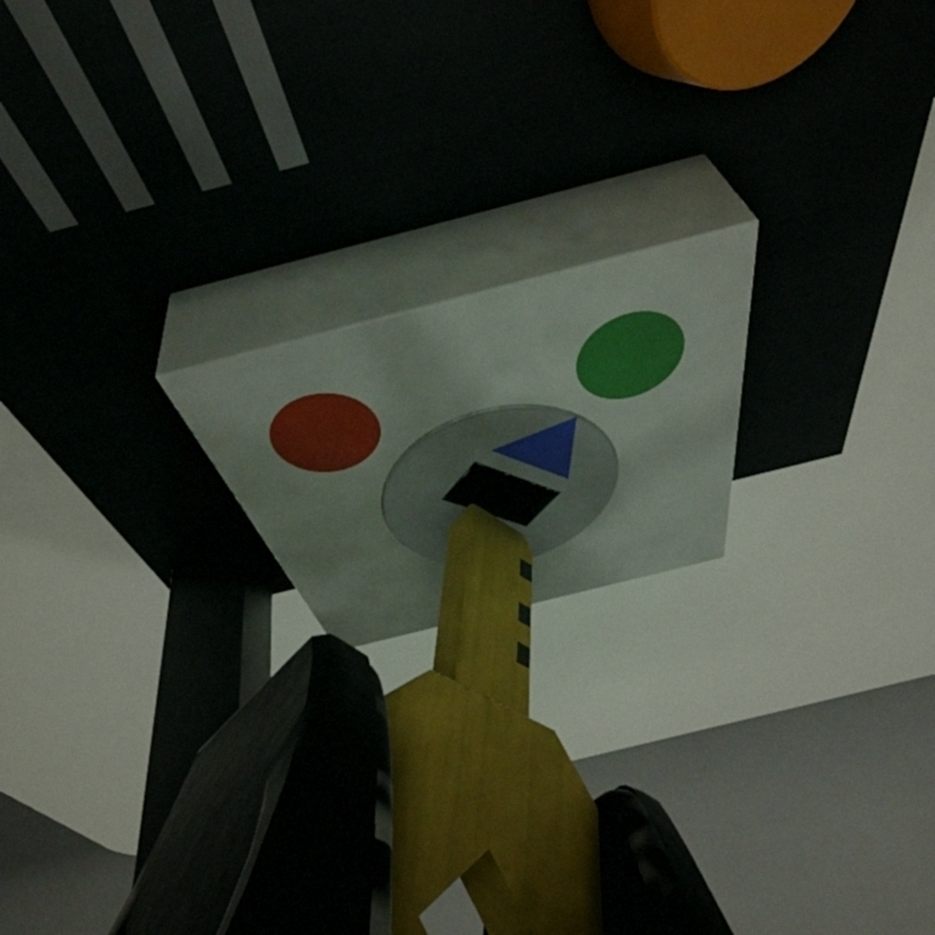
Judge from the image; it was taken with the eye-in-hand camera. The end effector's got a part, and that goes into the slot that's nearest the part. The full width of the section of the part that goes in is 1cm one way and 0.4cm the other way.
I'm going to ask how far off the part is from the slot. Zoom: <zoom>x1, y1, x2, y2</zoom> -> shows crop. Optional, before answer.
<zoom>330, 390, 800, 860</zoom>
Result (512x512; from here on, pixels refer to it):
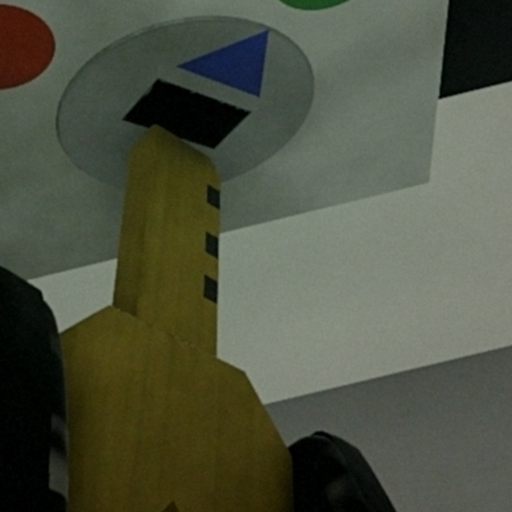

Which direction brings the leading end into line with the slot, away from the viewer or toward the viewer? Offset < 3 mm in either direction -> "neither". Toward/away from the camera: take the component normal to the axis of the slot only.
neither

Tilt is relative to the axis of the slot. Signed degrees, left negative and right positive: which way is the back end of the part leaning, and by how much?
-13°

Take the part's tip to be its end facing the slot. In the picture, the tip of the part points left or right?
right

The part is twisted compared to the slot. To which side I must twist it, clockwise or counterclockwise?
Counterclockwise

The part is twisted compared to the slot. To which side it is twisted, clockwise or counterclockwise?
Clockwise

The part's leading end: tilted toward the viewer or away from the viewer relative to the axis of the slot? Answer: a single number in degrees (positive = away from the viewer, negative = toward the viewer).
4

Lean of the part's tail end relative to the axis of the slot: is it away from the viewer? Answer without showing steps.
no
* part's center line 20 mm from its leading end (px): [166, 307]
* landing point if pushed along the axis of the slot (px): [170, 114]
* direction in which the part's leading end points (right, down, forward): [0.08, -0.71, 0.70]
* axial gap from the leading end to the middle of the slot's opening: 0.44 cm
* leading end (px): [177, 143]
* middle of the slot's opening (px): [187, 115]
